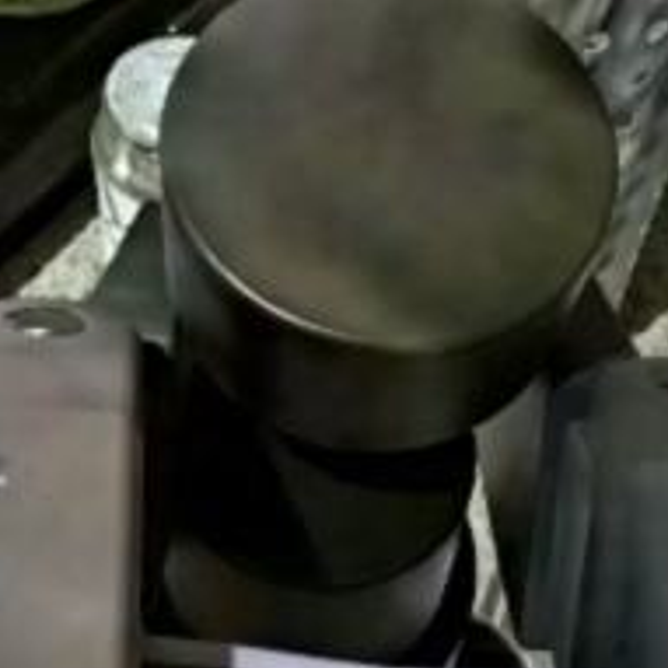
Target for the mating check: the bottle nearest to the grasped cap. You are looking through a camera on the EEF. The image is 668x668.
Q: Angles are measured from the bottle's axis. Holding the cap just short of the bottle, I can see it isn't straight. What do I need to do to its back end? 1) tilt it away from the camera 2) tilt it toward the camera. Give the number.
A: 1
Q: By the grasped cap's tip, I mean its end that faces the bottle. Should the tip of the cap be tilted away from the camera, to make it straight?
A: No
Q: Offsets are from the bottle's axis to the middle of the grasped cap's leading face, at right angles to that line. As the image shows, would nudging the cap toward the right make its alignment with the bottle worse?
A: Yes
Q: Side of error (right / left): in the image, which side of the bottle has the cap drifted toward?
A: Right
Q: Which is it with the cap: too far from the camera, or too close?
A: Too far from the camera, 8.4 mm.
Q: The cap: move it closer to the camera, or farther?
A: Closer
